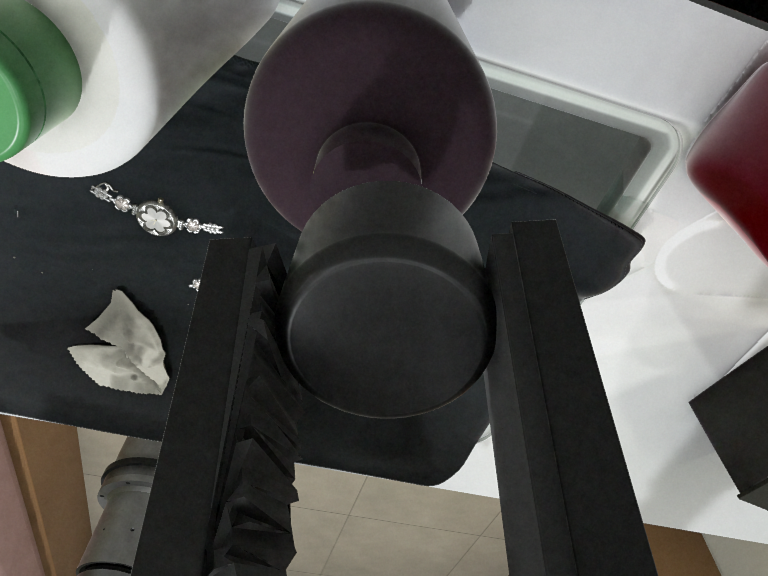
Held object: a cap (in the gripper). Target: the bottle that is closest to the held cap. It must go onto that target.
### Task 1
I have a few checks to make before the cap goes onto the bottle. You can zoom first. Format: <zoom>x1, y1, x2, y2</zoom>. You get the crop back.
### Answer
<zoom>210, 0, 630, 420</zoom>
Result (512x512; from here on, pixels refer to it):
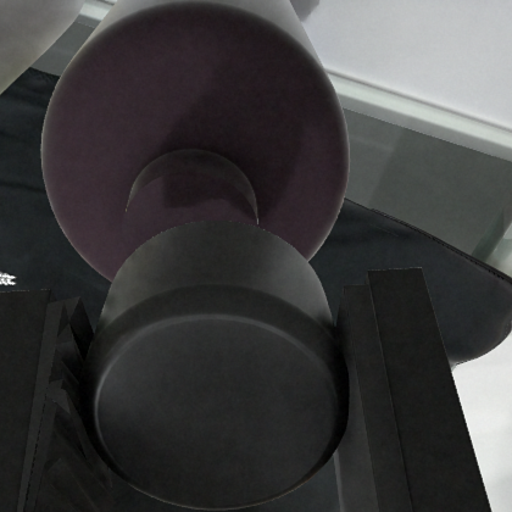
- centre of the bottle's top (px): (190, 237)
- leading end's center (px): (216, 325)
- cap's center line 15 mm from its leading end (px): (215, 381)
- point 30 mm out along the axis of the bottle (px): (182, 331)
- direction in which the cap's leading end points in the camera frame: [0.02, -0.53, 0.85]
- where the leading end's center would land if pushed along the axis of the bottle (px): (217, 236)

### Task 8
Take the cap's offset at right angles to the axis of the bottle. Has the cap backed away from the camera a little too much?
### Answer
No

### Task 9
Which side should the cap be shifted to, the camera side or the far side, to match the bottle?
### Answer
The far side, 0.6 mm.

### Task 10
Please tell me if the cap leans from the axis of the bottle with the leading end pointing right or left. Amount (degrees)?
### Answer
1 degree right

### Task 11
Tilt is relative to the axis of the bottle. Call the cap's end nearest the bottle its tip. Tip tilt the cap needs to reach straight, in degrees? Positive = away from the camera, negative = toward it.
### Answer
-6°

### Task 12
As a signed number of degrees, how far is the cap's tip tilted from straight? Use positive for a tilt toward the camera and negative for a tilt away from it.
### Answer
-6°
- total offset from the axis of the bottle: 5.1 mm
